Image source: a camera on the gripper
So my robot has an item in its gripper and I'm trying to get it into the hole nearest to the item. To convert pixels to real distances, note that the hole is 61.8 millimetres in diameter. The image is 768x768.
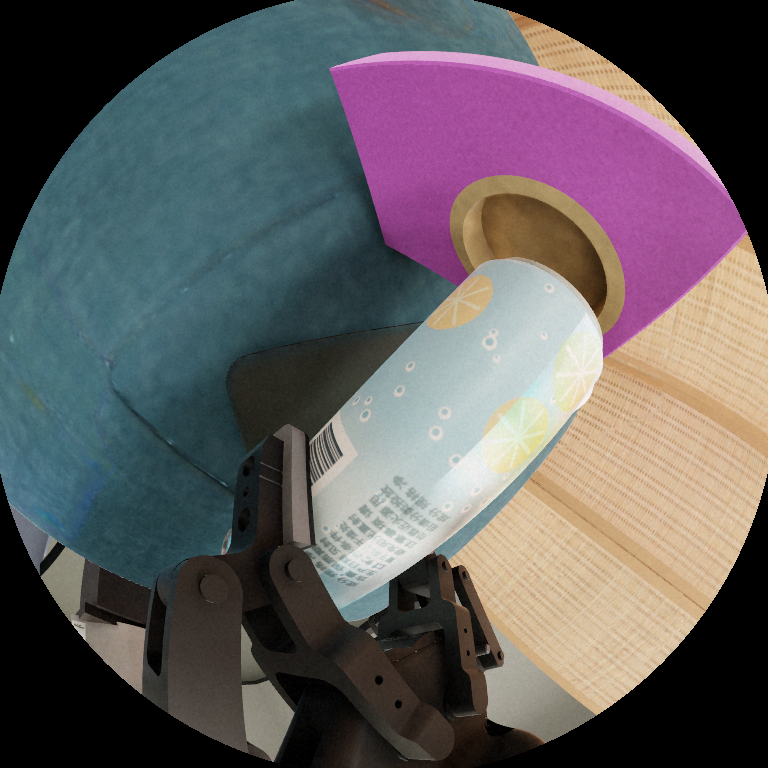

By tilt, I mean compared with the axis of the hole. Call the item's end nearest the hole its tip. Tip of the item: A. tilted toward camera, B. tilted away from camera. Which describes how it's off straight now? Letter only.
A
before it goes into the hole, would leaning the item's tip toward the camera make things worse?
yes
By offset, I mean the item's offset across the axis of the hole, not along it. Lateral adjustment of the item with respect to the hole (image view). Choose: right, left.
Left
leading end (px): (545, 313)
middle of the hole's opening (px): (529, 268)
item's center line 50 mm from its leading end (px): (450, 417)
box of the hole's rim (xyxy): [462, 193, 606, 329]
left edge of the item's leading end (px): (494, 267)
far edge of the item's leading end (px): (527, 332)
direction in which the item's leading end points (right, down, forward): [0.70, -0.71, -0.08]
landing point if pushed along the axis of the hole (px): (558, 293)
